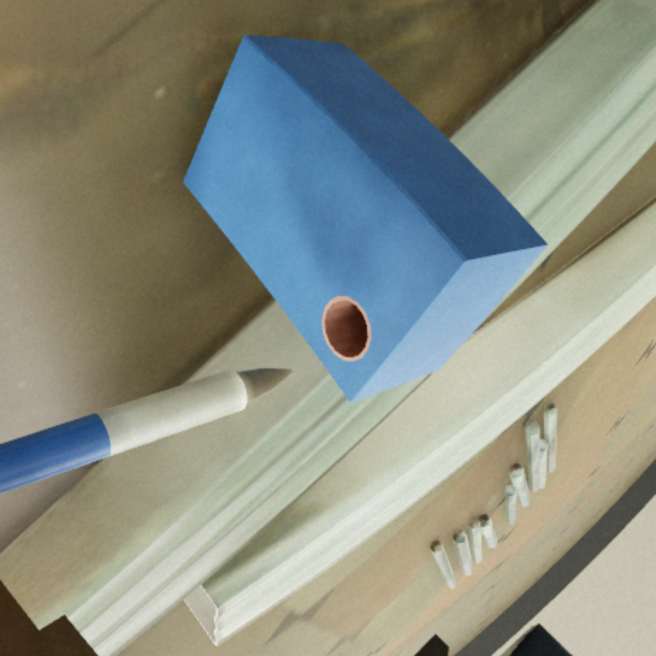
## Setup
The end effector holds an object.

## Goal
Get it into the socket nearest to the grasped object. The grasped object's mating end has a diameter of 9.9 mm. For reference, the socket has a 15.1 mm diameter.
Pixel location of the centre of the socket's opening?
(345, 328)
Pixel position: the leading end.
(291, 371)
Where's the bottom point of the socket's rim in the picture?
(354, 357)
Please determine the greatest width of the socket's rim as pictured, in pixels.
59
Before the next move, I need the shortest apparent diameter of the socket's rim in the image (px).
41
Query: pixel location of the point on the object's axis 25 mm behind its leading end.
(206, 399)
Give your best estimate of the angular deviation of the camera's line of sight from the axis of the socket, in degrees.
44
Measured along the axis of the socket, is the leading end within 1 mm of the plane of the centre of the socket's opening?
No
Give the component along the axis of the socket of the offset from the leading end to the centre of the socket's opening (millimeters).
19.6
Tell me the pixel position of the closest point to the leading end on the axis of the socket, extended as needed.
(292, 343)
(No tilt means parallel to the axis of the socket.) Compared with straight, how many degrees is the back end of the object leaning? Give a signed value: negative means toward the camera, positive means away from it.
+8°
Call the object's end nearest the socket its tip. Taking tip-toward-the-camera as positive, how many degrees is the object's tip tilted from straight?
8 degrees
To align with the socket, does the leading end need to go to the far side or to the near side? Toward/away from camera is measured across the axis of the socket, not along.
Near side
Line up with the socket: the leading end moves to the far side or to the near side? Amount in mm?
3.2 mm to the near side
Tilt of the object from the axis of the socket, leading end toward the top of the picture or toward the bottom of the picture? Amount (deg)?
1° up
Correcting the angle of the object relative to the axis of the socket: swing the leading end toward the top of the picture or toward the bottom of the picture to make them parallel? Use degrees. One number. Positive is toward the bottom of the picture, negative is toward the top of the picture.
1
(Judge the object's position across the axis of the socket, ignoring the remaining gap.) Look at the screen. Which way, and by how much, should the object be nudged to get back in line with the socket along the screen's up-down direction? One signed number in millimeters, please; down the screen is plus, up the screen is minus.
-6.5 mm
